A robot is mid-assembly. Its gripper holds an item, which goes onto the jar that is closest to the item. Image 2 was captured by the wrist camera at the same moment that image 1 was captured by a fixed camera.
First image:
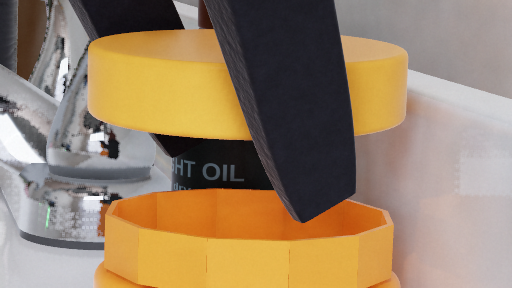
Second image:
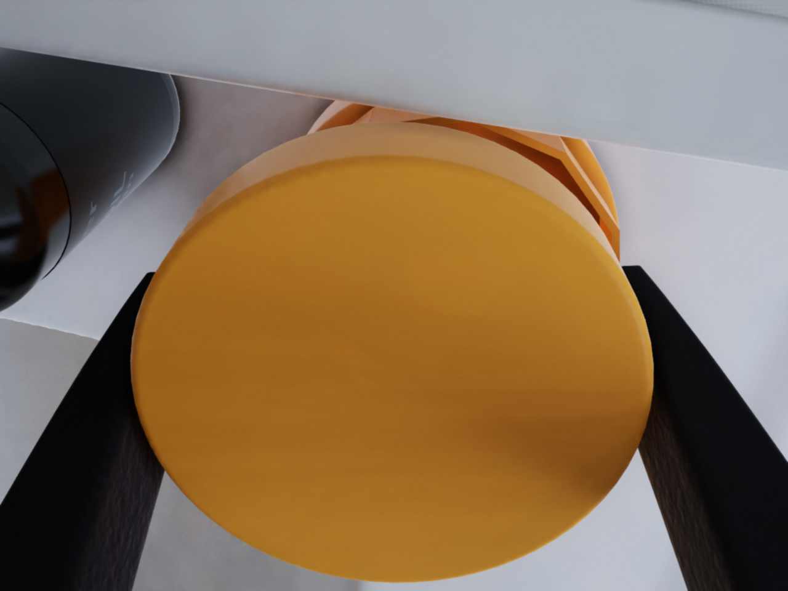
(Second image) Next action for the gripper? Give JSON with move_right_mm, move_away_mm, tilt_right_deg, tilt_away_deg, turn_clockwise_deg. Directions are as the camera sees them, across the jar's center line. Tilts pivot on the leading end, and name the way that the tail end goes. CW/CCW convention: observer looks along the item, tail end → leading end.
{"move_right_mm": 7.6, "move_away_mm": 1.0, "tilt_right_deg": -2, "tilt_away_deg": -1, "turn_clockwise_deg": 0}
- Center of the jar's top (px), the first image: (249, 212)
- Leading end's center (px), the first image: (246, 114)
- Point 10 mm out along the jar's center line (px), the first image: (251, 169)
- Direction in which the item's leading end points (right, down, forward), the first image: [-0.03, 0.98, 0.17]
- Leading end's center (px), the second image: (393, 345)
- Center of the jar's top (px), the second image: (440, 291)
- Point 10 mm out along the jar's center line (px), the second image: (440, 318)
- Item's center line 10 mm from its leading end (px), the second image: (390, 382)
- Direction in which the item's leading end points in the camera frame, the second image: [0.03, -0.49, 0.87]
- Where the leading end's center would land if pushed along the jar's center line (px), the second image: (400, 284)
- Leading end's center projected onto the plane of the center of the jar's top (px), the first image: (243, 206)
